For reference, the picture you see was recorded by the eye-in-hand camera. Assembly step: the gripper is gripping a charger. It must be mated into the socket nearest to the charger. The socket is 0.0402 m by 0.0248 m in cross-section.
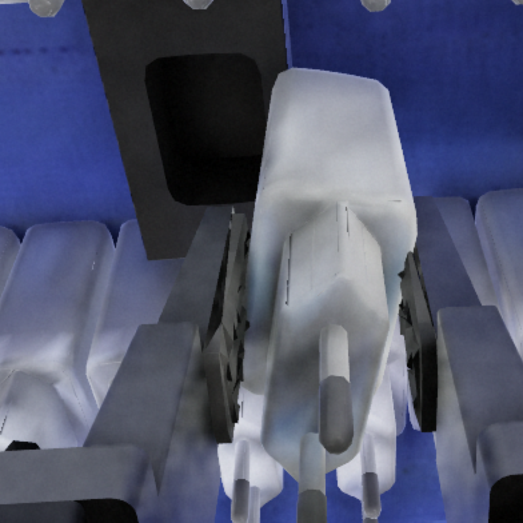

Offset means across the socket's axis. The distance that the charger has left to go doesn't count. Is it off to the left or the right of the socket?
right
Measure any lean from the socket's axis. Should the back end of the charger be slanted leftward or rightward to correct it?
It should be slanted rightward.
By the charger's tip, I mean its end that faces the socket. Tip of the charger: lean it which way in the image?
Left
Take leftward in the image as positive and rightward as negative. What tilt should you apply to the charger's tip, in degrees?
3°
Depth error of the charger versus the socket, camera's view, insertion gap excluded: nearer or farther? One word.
nearer
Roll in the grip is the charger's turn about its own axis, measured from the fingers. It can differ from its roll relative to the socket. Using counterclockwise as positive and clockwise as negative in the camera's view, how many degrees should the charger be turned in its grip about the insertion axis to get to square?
+12°
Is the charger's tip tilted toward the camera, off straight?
No.
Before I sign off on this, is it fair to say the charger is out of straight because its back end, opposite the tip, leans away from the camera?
No
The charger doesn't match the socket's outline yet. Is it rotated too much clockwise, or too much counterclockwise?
It's rotated too much clockwise.
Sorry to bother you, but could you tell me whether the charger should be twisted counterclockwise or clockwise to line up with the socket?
Counterclockwise
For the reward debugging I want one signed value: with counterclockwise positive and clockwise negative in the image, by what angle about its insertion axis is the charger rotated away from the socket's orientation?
-12°
